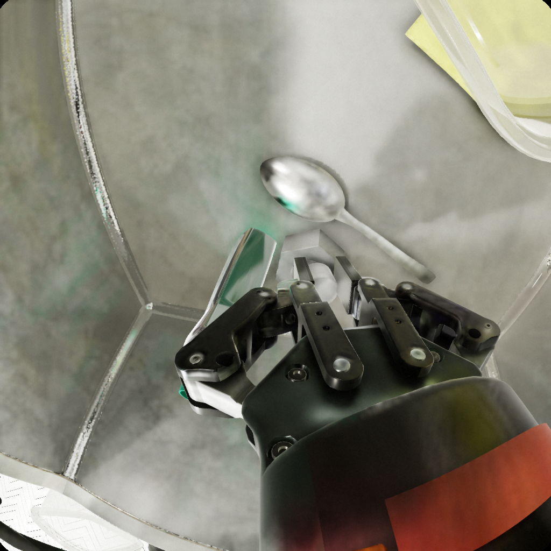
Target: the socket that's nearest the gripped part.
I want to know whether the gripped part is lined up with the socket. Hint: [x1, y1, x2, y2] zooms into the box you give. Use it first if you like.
[270, 220, 370, 320]
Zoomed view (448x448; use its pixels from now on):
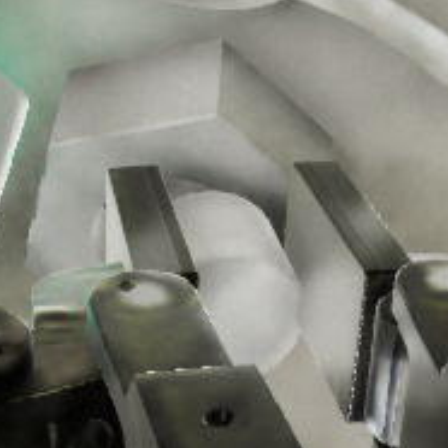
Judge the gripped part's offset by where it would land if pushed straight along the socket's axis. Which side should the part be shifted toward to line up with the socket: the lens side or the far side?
the far side
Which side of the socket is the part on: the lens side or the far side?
the lens side
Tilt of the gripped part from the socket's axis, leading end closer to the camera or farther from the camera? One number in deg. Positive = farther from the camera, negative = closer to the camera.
12
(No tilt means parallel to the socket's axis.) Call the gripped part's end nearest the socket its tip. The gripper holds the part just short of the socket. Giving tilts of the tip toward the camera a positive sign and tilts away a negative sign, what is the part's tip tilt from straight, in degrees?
-12°
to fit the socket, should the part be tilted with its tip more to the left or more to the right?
right
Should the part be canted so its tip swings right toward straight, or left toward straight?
Right
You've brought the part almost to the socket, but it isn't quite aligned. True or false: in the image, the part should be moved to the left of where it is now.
True
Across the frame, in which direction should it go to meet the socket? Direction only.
left
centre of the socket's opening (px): [173, 242]
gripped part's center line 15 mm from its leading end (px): [224, 312]
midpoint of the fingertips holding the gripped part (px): [217, 237]
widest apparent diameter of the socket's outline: 163 px
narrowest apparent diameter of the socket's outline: 120 px
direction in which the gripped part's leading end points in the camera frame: [-0.09, -0.53, 0.85]
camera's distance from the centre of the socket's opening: 18.7 cm
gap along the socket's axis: 4.4 mm
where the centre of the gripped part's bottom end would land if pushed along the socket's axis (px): [203, 238]
